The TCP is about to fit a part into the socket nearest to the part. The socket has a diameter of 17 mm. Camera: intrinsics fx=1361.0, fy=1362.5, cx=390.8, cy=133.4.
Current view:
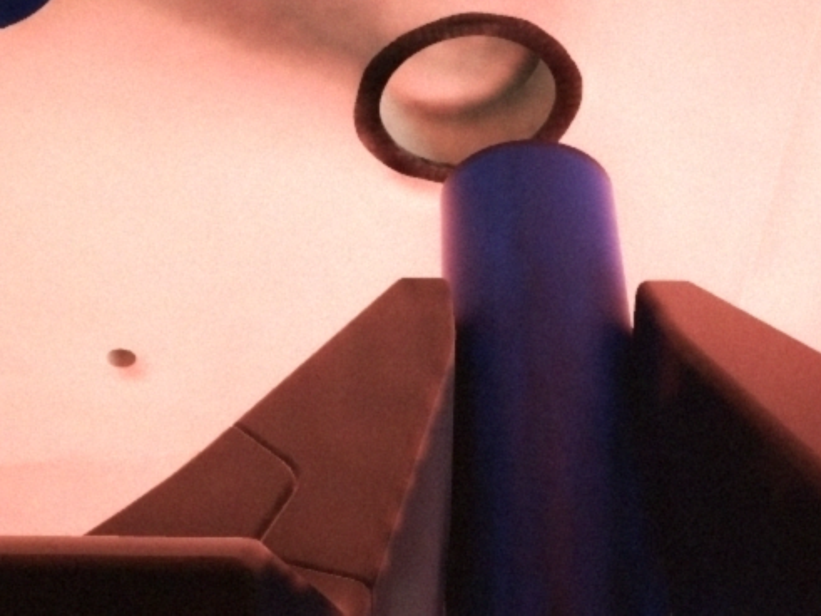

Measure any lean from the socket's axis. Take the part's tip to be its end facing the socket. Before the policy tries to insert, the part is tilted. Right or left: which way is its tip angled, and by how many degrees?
Right, 6 degrees
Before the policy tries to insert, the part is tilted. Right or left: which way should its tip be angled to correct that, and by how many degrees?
Left, 6 degrees
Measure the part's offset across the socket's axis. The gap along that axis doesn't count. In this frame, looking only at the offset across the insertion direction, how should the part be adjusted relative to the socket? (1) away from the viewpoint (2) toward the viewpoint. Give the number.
2
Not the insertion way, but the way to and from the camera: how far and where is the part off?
2 mm too far from the camera
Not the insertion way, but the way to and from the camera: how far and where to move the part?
2 mm closer to the camera
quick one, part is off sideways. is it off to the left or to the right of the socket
to the right
